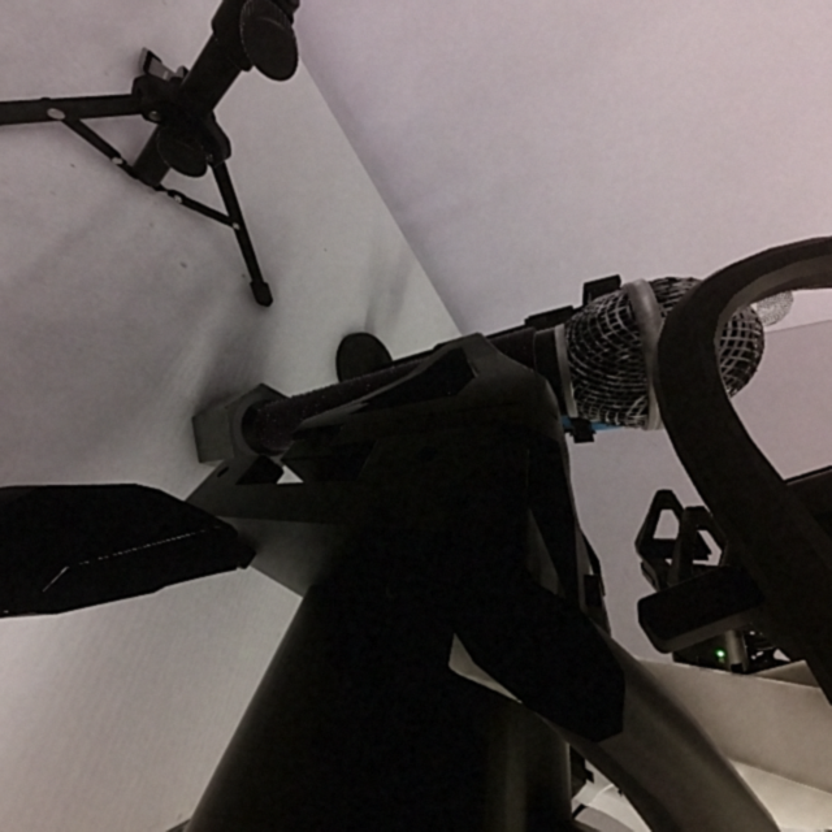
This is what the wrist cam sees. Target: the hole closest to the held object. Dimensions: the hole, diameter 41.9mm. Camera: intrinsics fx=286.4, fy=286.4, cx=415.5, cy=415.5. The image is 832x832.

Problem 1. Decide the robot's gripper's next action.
Shift the held object 3.3 mm toward the viewer. Then push it straight in.
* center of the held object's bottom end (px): (277, 426)
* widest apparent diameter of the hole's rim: 58 px
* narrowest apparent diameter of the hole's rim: 54 px
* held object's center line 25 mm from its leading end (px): (298, 422)
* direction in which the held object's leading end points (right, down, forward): [-0.85, 0.13, 0.51]
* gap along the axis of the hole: 2.6 mm
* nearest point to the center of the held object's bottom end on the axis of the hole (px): (273, 427)
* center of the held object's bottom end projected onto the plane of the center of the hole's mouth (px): (274, 426)
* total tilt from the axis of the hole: 1.2°
